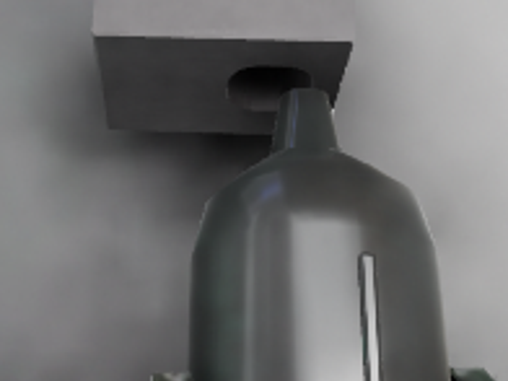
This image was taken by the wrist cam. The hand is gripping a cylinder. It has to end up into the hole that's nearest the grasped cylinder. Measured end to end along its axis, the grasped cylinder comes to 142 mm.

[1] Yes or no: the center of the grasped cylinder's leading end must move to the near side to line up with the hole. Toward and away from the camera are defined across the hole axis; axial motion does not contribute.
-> No
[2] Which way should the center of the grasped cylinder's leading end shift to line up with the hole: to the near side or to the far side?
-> Far side
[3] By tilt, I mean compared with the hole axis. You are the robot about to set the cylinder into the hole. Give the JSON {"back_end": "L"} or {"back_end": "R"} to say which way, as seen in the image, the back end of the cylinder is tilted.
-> {"back_end": "R"}
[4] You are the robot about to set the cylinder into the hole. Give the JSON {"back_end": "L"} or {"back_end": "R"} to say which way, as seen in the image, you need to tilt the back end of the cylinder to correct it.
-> {"back_end": "L"}
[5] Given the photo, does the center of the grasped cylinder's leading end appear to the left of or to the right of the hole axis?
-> Right
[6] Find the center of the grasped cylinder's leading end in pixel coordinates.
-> x=303, y=100
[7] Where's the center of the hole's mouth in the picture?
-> x=269, y=89
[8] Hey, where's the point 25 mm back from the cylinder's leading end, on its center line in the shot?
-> x=306, y=214
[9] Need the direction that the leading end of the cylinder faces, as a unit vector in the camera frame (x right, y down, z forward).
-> [0.03, -0.96, 0.29]
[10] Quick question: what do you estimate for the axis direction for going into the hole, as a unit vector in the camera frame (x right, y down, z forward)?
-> [0.06, -0.95, 0.29]
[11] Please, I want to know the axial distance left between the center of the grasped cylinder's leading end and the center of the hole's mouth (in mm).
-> 4.0
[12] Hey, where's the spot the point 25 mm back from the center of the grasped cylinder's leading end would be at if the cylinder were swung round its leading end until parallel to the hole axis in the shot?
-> x=302, y=214
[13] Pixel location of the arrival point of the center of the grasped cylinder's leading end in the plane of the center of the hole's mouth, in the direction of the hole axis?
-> x=303, y=83
